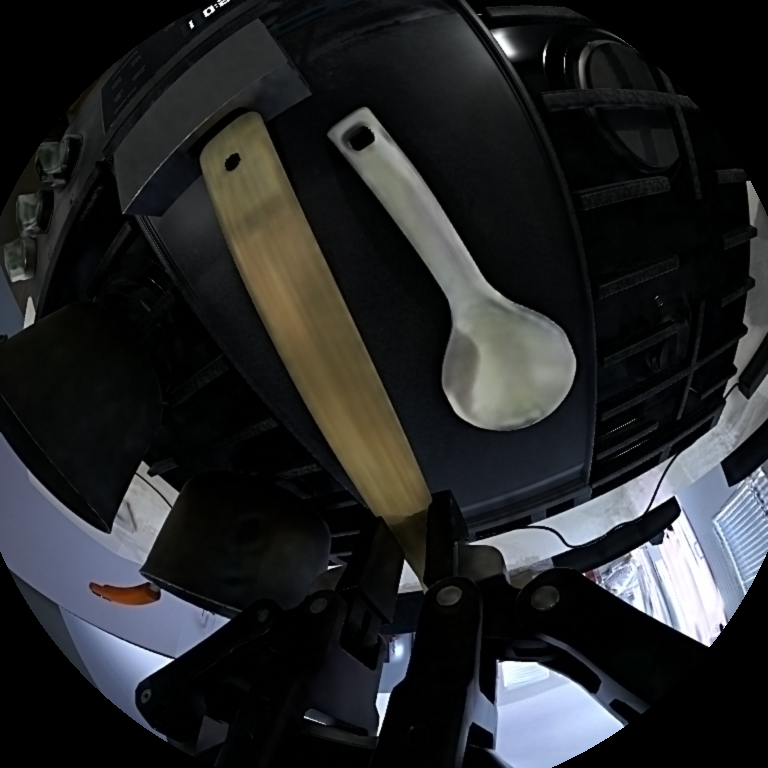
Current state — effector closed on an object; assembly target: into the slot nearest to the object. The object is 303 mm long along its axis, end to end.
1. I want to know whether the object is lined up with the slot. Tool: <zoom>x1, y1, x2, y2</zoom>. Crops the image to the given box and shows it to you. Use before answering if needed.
<zoom>30, 90, 340, 400</zoom>
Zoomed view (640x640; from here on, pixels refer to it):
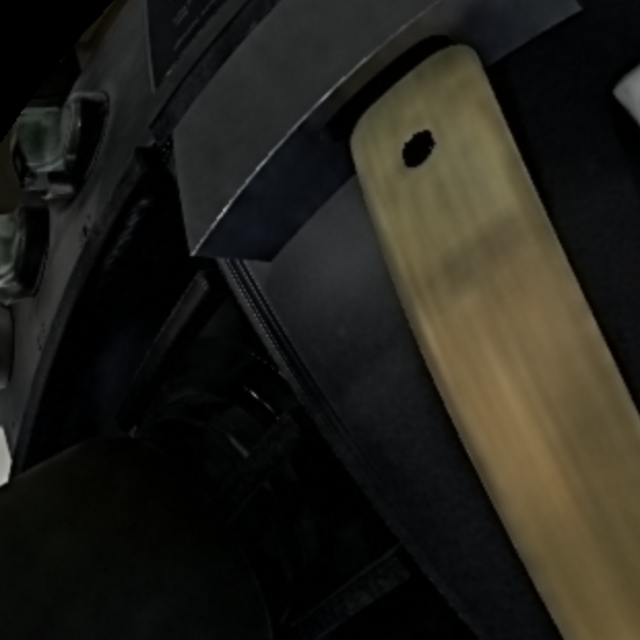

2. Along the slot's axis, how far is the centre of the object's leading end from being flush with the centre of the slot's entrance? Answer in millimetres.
2.4 mm

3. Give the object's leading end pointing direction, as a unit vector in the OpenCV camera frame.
[-0.43, -0.89, -0.18]

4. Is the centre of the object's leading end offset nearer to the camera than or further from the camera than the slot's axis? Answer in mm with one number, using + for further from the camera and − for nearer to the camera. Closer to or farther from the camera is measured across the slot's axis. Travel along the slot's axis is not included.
0.2

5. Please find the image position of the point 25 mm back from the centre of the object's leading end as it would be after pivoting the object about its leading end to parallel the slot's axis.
[446, 190]

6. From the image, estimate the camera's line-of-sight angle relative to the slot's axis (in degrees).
45

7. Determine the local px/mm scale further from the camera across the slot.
3.6

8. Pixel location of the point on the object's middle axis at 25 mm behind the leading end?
[443, 184]

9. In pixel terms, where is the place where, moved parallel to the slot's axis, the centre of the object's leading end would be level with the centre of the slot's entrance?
[402, 80]

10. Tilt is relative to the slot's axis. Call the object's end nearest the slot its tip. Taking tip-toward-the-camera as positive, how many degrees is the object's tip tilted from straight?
-4 degrees

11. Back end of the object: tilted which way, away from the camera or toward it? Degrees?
Toward the camera, 4°

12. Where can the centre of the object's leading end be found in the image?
[405, 89]

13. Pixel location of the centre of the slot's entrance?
[382, 89]

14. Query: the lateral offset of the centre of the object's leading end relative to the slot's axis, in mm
3.6
